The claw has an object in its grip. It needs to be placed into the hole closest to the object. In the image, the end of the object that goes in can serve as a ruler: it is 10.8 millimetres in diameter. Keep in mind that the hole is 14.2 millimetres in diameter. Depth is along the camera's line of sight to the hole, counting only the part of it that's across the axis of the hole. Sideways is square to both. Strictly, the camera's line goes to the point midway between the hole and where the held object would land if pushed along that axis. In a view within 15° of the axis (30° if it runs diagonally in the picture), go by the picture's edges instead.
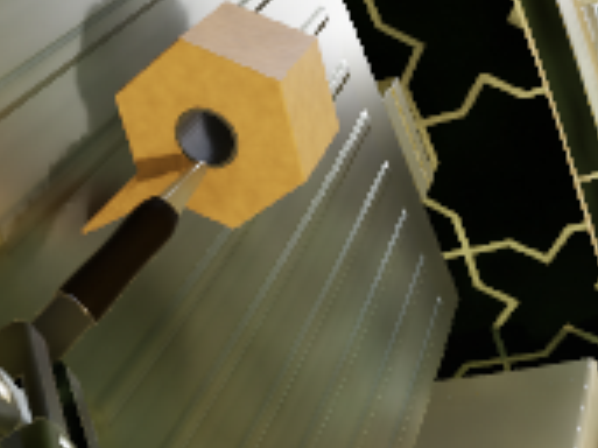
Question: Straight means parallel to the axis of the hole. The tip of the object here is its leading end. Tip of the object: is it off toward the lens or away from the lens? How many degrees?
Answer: Toward the lens, 20.3°
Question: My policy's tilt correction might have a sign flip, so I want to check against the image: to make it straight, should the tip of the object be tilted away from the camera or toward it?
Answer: The tip should be tilted away from the camera.
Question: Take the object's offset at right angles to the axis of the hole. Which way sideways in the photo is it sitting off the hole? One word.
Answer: right
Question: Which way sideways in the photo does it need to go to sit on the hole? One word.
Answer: left
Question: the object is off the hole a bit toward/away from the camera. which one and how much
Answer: away, 2.5 mm
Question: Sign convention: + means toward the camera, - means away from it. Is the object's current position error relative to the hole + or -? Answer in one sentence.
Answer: The error is -.
